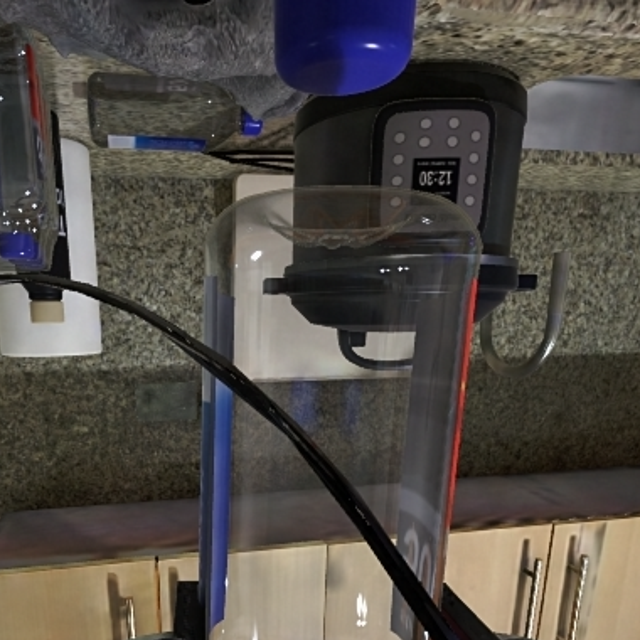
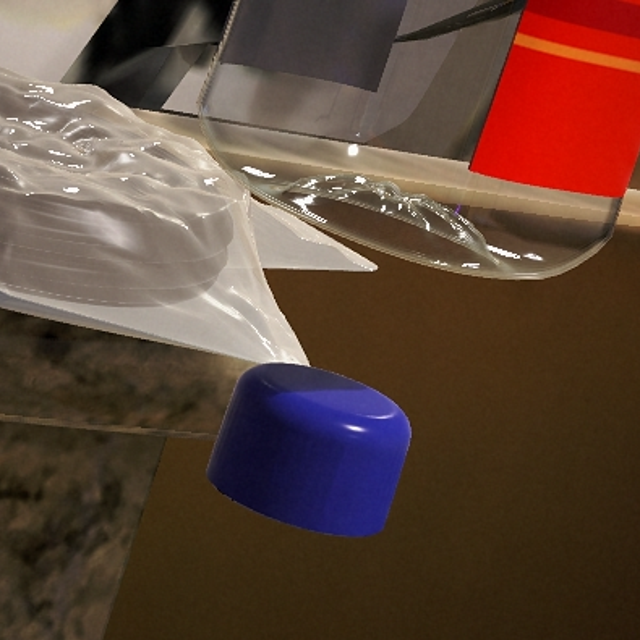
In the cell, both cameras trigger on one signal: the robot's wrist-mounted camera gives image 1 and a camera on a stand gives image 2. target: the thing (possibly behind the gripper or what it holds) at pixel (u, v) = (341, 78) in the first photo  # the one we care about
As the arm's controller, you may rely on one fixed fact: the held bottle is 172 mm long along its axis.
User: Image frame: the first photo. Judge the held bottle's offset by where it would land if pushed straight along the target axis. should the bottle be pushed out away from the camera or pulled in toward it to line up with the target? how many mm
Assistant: pushed out away from the camera, 0.8 mm
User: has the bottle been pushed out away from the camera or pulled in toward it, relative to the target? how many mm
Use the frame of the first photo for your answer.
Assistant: pulled in toward the camera, 0.8 mm
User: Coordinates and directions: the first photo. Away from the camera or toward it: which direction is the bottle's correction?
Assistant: Away from the camera.
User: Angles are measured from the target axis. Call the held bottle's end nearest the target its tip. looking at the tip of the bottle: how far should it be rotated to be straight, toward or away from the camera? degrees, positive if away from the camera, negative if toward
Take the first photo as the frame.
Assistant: -4°
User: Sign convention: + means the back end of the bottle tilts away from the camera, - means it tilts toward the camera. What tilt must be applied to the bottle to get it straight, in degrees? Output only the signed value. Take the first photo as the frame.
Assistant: +4
